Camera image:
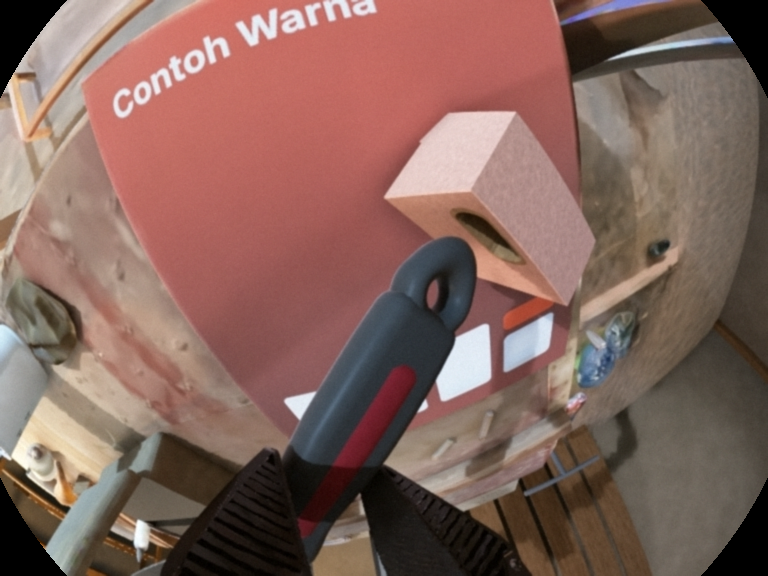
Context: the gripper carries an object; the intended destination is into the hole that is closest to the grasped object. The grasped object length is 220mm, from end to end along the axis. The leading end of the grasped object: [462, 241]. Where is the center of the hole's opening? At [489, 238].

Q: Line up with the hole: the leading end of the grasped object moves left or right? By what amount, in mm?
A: Right, 7.3 mm
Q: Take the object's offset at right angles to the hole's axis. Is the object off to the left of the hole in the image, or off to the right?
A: It's off to the left.
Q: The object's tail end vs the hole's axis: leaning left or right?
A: Right
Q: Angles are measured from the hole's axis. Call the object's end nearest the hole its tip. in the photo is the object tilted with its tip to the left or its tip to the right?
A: left
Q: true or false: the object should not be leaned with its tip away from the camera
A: true
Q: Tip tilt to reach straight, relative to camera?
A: 10.1° toward the camera.
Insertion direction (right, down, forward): [0.53, -0.85, 0.02]
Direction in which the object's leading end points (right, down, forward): [0.51, -0.84, 0.20]
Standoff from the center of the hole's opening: 5.8 mm
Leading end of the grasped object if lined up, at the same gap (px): [481, 252]
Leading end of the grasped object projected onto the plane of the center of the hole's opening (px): [470, 226]
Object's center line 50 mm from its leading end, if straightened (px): [380, 372]
